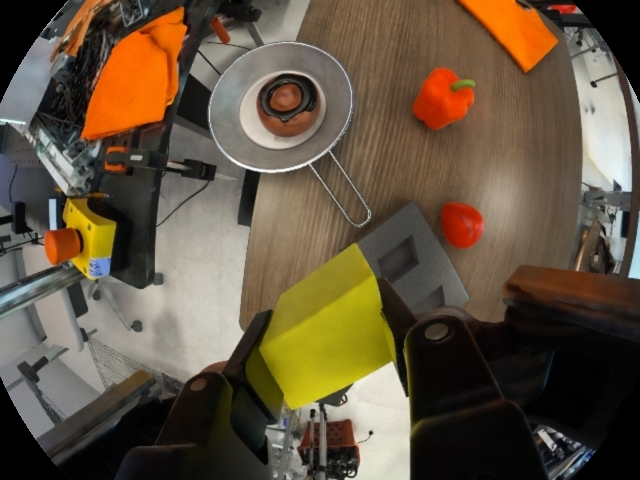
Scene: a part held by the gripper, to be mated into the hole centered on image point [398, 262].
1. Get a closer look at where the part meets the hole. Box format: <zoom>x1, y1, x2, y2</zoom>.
<zoom>140, 150, 450, 460</zoom>
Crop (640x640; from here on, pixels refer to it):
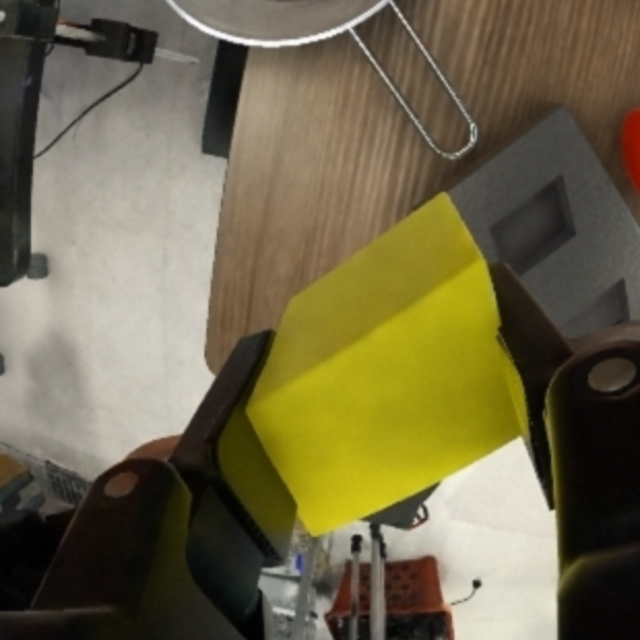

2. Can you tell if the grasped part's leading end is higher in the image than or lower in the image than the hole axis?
higher

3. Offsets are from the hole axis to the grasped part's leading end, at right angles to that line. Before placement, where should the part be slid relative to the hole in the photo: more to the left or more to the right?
It should be slid more to the right.

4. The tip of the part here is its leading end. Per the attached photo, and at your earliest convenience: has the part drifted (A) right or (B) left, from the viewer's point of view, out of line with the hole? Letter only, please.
B

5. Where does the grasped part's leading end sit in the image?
(385, 307)

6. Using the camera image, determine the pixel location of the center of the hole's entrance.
(534, 231)

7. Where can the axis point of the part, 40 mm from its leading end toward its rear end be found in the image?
(384, 429)

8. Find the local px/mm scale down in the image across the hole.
2.2

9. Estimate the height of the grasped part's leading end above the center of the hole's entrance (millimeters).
115.1 mm

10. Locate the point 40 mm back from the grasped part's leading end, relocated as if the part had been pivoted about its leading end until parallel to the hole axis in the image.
(384, 423)

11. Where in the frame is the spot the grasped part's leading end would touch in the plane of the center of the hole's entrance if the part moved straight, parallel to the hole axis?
(385, 201)
